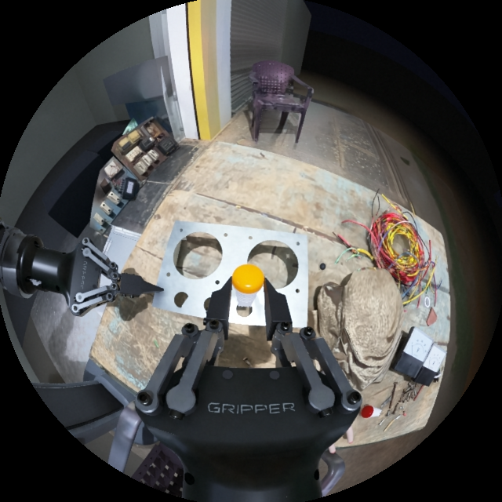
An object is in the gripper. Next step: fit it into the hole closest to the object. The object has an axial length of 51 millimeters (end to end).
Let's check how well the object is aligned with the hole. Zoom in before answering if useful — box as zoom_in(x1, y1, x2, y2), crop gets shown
zoom_in(180, 260, 280, 360)
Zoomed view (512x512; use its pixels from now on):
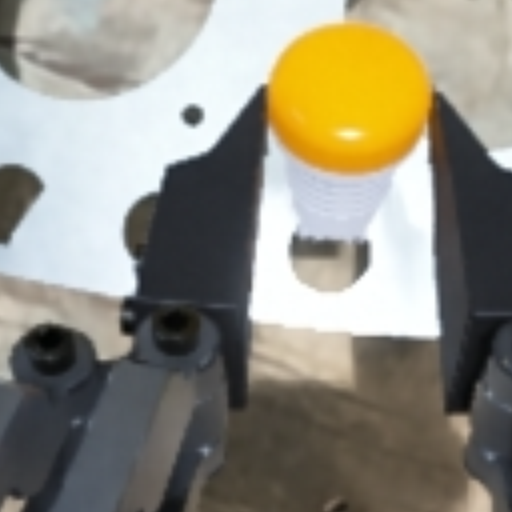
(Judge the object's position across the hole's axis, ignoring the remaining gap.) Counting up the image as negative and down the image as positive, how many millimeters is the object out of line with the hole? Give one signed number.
-4.0 mm
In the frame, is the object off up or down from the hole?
up
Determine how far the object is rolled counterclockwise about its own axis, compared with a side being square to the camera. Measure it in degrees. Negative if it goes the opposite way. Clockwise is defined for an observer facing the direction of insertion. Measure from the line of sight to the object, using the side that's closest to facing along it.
+4.6
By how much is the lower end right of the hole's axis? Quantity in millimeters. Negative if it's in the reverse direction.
+0.2
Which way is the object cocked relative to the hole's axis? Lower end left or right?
left
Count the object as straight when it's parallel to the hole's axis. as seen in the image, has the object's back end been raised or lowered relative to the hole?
it's been raised.
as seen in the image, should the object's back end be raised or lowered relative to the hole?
it should be lowered.
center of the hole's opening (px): (329, 253)
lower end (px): (333, 220)
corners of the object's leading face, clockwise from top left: (301, 194), (366, 198), (366, 246), (298, 242)
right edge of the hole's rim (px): (373, 254)
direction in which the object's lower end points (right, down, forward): [-0.09, 0.71, 0.70]
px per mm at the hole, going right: 4.1
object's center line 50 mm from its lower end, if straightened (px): (340, 180)
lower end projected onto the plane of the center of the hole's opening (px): (330, 237)
